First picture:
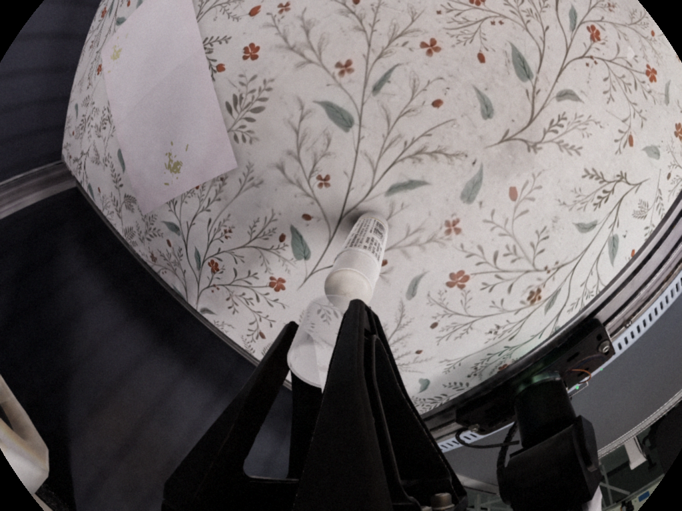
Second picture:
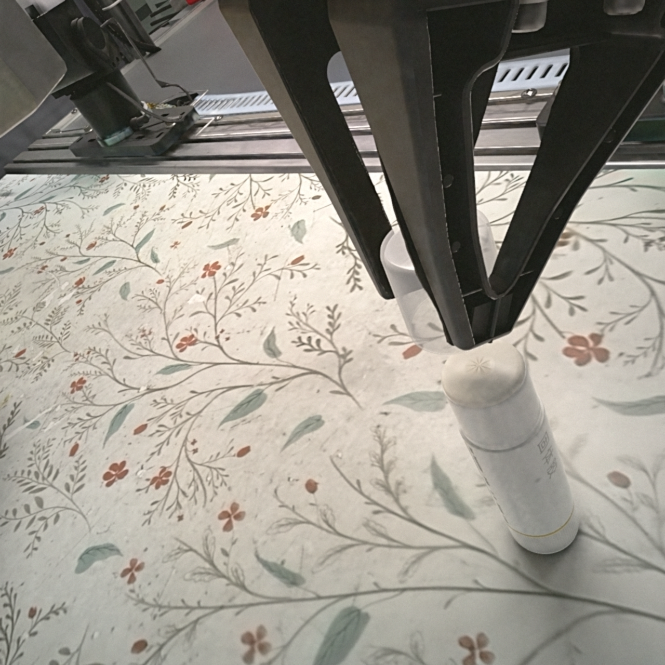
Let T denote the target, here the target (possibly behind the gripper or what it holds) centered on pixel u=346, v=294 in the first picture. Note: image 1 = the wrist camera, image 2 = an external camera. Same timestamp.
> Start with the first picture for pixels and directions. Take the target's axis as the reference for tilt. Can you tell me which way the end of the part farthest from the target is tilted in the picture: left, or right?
Right
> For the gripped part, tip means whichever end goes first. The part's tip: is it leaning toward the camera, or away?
toward
